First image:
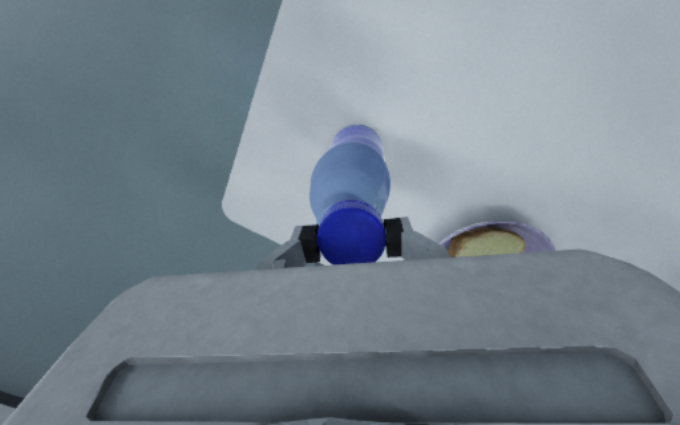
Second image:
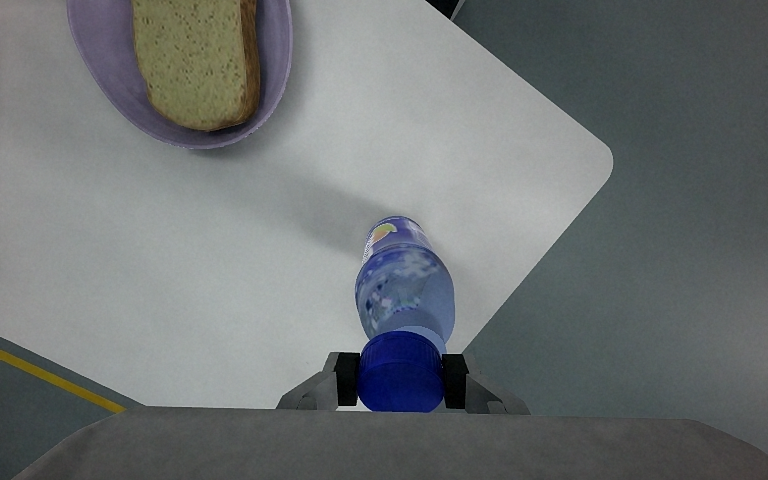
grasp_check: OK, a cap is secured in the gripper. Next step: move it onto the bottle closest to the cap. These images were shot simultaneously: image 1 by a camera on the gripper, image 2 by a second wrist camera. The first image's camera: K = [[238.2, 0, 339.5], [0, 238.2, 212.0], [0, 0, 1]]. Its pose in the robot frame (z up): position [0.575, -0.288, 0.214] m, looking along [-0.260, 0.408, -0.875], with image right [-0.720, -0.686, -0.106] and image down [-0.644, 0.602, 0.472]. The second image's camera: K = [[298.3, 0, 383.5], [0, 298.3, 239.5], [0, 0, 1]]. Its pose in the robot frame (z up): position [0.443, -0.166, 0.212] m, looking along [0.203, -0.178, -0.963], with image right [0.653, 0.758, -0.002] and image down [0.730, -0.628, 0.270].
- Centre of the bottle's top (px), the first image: (341, 227)
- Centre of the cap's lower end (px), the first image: (351, 229)
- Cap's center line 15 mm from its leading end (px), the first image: (351, 239)
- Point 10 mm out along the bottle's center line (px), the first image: (340, 235)
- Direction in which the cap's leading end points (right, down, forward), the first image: [0.08, -0.30, 0.95]
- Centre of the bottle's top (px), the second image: (413, 354)
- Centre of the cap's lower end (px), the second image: (400, 361)
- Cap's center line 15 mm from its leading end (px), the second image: (400, 387)
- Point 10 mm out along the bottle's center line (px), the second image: (415, 367)
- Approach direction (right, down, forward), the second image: [0.00, -0.27, 0.96]
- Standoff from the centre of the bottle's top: 0.004 m
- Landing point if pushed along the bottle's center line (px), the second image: (400, 355)
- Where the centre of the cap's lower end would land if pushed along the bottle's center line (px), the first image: (352, 226)

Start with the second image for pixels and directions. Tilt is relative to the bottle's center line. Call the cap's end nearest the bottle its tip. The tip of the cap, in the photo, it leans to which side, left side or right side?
right

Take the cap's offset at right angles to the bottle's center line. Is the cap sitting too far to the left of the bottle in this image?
Yes

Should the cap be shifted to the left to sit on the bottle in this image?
No

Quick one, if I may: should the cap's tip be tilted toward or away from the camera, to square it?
Away

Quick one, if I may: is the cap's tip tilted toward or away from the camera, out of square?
Toward
